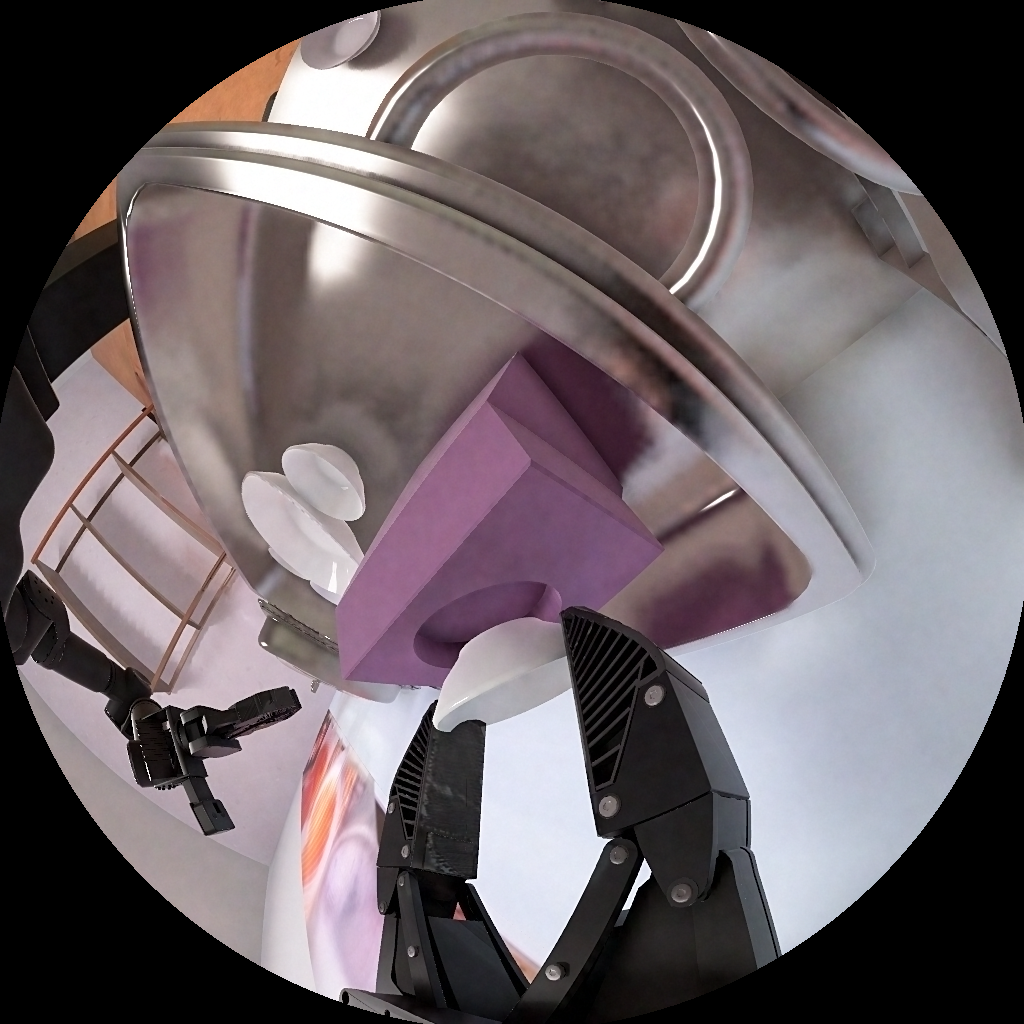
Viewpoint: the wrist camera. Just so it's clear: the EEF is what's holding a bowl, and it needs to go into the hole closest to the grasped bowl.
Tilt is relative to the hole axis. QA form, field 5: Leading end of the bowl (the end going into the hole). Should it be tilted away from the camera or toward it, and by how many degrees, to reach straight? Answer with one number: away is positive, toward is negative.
5°
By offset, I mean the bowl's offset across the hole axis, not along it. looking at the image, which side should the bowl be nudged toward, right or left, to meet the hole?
left
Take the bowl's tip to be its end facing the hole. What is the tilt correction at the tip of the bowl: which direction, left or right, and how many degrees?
Right, 2°
